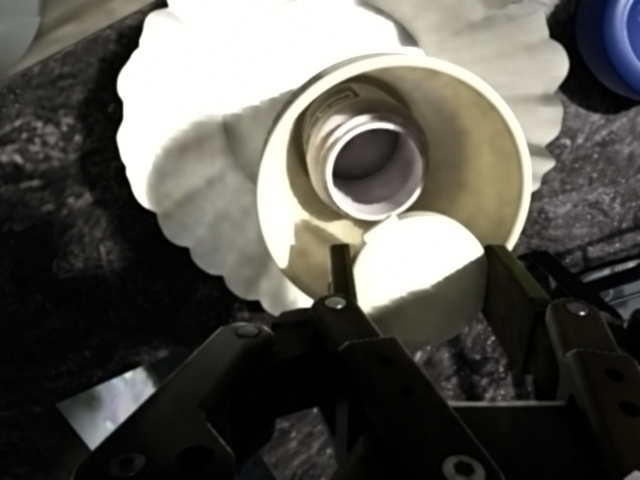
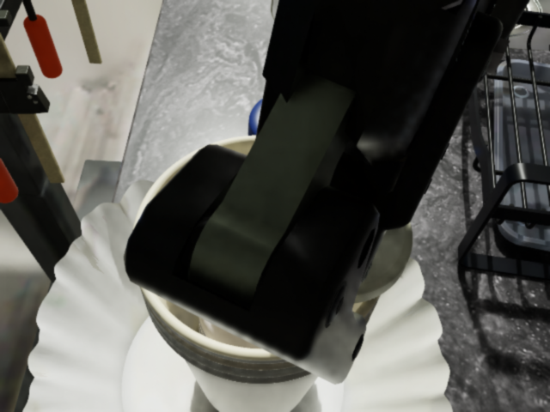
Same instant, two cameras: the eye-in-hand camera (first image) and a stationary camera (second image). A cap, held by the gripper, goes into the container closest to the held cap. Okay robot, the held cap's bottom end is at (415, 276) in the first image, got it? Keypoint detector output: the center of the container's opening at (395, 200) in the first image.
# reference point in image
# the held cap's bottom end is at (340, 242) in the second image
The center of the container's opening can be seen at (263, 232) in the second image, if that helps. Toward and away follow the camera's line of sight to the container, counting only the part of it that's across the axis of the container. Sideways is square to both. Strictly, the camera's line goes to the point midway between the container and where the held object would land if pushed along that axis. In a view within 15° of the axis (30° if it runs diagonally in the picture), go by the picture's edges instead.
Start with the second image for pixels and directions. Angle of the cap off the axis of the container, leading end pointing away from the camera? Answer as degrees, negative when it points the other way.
0.8
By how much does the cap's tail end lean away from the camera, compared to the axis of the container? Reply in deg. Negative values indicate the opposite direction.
-0.8
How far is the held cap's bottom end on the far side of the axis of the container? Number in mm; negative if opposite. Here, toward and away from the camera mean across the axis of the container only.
-1.3
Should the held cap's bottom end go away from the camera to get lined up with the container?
Yes
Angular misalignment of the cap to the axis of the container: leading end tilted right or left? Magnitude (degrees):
3.1° right
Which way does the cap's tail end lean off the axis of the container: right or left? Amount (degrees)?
3.1° left
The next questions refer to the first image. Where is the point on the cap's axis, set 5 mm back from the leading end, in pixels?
(418, 282)
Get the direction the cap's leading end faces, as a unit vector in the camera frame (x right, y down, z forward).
[-0.02, -0.32, 0.95]
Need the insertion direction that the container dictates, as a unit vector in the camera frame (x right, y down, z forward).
[-0.05, -0.36, 0.93]
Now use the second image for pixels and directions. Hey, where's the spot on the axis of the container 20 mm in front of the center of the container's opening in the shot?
(264, 197)
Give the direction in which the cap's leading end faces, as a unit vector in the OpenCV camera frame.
[0.02, 0.55, 0.83]
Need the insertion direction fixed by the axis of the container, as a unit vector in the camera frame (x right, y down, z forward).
[-0.04, 0.56, 0.83]
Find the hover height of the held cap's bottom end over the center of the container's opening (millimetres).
3.2
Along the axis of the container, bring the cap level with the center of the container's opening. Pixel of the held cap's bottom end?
(339, 247)
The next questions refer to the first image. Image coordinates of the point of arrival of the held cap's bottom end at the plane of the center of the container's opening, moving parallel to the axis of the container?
(413, 272)
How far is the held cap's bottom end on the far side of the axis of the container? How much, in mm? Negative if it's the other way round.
24.6
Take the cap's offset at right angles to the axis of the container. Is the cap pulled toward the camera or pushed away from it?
pushed
